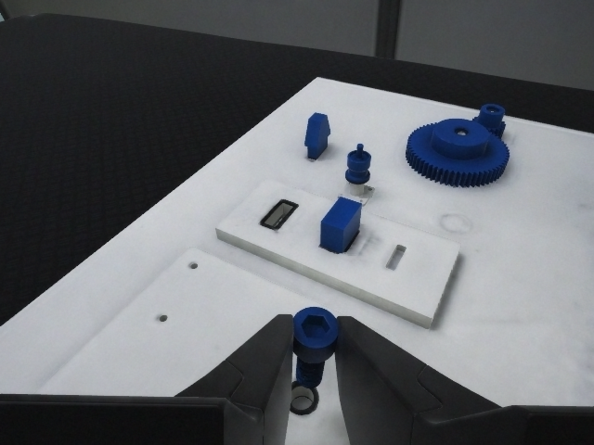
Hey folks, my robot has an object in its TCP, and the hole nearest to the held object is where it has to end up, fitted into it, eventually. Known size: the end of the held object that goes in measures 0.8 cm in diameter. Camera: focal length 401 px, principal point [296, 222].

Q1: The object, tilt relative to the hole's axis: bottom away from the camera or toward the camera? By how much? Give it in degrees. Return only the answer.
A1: away, 1°

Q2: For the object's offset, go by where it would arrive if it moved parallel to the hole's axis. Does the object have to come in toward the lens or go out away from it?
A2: out

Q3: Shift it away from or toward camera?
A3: Away

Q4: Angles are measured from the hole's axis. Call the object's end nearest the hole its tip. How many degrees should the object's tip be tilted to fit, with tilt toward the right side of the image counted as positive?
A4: 4°

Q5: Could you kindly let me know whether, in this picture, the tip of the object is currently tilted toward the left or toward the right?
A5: The tip is tilted toward the left.

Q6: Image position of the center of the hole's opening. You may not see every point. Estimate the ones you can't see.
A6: [301, 397]

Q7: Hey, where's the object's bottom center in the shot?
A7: [308, 376]

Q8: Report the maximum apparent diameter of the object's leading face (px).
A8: 27 px

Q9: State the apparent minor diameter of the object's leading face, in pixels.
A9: 25 px

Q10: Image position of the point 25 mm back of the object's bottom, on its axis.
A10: [314, 332]

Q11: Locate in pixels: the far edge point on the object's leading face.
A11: [308, 363]

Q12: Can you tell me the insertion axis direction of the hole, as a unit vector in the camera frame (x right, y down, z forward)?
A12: [0.03, 0.73, 0.68]

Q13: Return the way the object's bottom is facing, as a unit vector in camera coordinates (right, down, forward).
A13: [-0.04, 0.73, 0.68]

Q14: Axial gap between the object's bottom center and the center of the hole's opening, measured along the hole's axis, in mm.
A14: 26 mm

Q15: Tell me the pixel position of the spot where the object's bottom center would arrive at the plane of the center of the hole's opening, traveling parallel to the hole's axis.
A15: [309, 410]

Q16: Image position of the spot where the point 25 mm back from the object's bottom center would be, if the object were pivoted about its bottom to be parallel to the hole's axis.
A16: [307, 331]
